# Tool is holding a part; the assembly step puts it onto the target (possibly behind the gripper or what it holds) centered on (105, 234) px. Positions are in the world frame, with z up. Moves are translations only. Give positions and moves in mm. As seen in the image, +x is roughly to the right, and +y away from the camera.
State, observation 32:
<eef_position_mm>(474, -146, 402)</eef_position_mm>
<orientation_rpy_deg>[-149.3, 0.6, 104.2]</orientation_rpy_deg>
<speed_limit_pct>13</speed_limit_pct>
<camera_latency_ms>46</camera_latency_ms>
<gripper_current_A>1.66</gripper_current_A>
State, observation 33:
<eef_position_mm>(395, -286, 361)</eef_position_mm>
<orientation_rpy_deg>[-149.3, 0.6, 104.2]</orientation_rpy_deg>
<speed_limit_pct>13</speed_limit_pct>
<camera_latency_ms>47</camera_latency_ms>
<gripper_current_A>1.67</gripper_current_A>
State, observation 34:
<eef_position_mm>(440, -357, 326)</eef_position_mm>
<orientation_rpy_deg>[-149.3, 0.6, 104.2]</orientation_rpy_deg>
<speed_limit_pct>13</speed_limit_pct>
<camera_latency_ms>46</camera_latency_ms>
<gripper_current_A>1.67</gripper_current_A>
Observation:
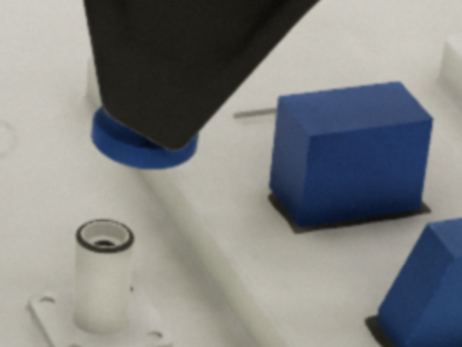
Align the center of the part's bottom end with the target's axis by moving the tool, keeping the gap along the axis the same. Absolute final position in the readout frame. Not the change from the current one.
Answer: (435, -352, 326)
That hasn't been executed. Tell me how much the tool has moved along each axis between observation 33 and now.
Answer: (45, -71, -35)
